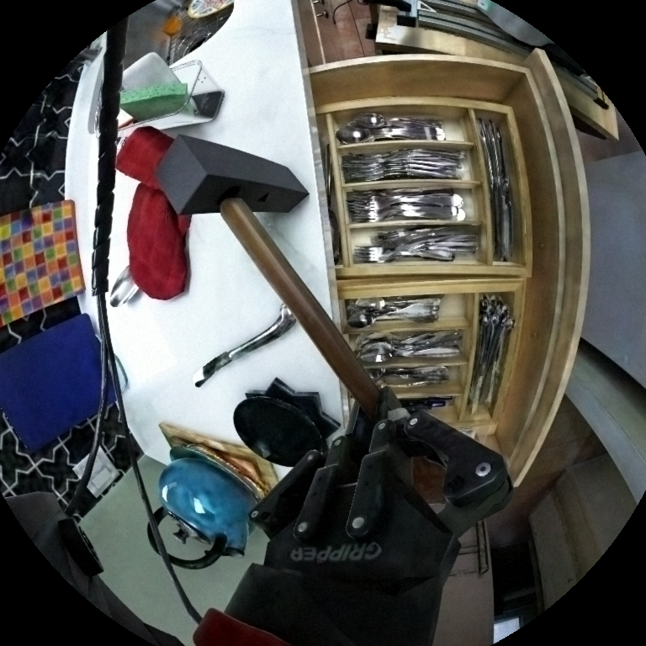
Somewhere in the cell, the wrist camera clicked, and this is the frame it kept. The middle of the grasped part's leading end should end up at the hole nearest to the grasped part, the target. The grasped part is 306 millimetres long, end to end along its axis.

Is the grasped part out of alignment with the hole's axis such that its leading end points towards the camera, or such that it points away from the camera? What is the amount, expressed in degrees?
Towards, 1°

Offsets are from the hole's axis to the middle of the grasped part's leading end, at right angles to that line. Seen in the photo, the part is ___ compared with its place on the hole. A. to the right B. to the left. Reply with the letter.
B

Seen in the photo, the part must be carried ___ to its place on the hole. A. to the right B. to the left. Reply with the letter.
A
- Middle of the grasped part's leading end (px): (228, 202)
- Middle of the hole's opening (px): (228, 195)
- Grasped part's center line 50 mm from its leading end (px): (272, 264)
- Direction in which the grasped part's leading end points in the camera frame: [-0.58, -0.80, -0.16]
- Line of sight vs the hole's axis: 62°
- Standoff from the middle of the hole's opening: 2.6 mm
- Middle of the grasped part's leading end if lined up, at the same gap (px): (230, 198)
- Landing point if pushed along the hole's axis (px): (226, 199)
